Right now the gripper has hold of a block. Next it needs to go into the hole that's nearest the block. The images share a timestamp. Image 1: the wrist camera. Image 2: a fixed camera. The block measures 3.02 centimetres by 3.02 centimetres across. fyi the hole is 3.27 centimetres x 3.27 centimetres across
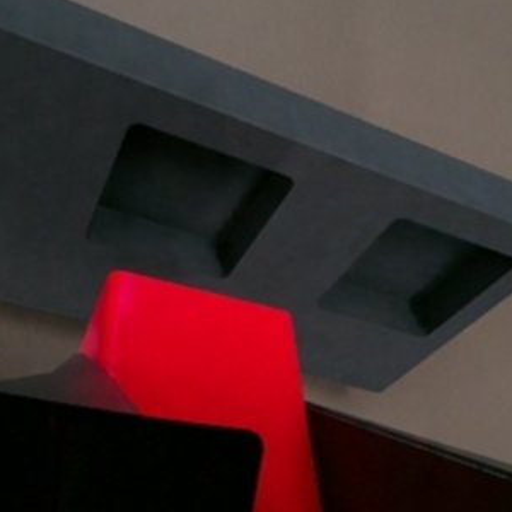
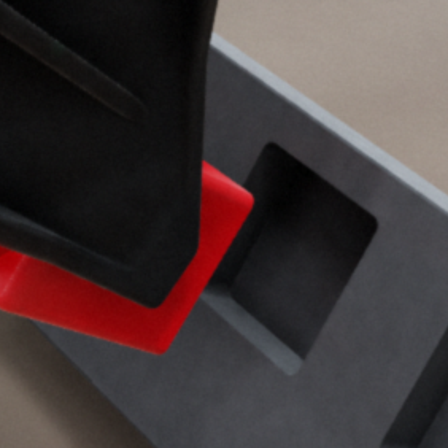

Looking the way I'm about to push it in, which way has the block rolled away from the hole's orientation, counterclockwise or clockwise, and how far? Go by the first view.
Counterclockwise, 2°.

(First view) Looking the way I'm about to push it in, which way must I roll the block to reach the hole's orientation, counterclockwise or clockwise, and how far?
Clockwise, 2°.

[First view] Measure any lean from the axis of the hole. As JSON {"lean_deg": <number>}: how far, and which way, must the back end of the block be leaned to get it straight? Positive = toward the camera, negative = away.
{"lean_deg": -6}

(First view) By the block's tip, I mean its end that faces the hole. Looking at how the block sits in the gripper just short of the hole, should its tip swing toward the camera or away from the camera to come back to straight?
Its tip should swing 6° toward the camera.

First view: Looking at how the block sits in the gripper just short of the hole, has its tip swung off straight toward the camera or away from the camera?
Its tip has swung 6° away from the camera.

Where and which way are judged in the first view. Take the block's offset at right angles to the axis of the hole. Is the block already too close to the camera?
No

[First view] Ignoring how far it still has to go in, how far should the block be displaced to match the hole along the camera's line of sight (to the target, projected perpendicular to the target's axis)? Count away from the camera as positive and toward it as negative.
-1.8 mm

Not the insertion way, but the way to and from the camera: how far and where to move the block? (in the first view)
1.8 mm closer to the camera

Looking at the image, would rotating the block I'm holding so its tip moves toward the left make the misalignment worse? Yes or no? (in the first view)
Yes
